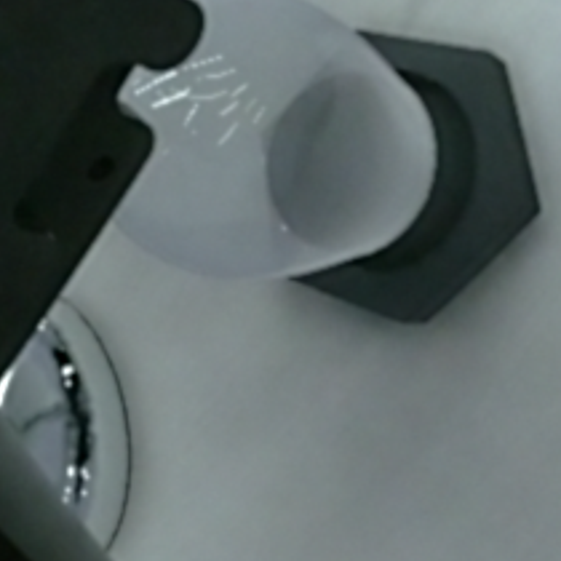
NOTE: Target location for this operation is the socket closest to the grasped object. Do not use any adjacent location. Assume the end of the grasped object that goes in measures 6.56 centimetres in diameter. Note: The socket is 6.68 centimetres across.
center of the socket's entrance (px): [379, 168]
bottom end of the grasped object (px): [344, 160]
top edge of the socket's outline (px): [411, 70]
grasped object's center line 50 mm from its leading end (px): [256, 136]
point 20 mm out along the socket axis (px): [346, 158]
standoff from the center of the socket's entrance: 6.8 mm
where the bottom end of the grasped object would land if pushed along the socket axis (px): [355, 164]
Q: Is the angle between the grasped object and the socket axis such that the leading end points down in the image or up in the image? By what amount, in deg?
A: up, 1°
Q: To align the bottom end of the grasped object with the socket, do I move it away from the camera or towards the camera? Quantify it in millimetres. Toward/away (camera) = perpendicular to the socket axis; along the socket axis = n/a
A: towards, 9.1 mm
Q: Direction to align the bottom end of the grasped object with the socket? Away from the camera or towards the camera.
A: towards
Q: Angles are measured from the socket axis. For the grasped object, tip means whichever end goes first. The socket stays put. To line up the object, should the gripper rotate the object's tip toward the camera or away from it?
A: Rotate the tip 4° toward the camera.
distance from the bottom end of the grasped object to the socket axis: 9.1 mm
